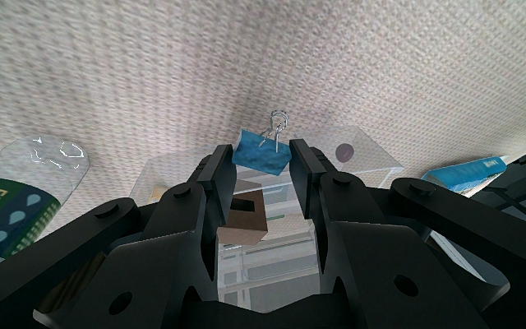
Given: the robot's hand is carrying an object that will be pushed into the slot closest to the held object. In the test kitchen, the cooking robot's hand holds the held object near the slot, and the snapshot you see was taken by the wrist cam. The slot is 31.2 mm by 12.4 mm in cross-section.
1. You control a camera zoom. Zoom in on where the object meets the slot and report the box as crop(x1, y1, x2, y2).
crop(120, 30, 360, 270)
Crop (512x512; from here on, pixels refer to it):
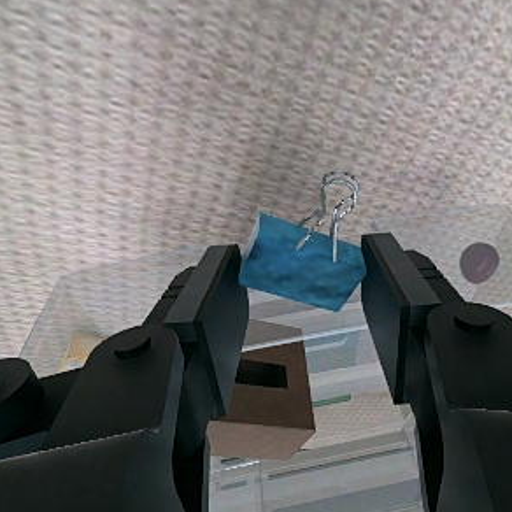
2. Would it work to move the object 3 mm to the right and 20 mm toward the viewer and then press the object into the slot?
Not yet. That move goes the wrong way. Roll the object 4° anticlockwise, as seen from its rear end. Shift the object 3 mm to the right and 20 mm away from the viewer. Then guide it straight in.
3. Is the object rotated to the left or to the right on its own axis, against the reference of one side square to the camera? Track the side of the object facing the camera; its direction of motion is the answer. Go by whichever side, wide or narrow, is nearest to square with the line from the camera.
Right
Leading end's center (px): x=289, y=288
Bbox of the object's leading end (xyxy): [236, 262, 337, 313]
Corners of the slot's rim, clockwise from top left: x=218, y=355, x=285, y=365, x=288, y=389, x=216, y=380
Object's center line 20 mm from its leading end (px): x=321, y=230
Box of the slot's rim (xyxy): [216, 355, 288, 389]
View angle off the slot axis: 37°
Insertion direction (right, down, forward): [-0.40, 0.69, 0.60]
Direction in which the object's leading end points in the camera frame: [-0.41, 0.69, 0.60]
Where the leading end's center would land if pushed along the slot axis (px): x=224, y=406
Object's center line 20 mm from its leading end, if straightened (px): x=320, y=230
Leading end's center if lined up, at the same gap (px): x=318, y=259
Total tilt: 1°
